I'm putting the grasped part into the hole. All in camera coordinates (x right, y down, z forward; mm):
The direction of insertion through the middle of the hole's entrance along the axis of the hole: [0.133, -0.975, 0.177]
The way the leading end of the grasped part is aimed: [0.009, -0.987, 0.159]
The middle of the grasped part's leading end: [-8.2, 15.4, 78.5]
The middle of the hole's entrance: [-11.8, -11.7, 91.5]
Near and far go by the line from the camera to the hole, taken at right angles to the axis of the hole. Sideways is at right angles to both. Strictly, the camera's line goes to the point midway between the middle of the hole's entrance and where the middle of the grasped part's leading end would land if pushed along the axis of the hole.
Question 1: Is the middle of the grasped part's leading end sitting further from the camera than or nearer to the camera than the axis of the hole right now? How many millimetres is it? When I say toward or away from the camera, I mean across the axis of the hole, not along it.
Nearer, 8.9 mm
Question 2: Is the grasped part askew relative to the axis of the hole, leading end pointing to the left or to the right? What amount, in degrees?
Left, 7 degrees
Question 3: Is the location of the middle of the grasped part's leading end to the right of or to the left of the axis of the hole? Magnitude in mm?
Right, 6.2 mm
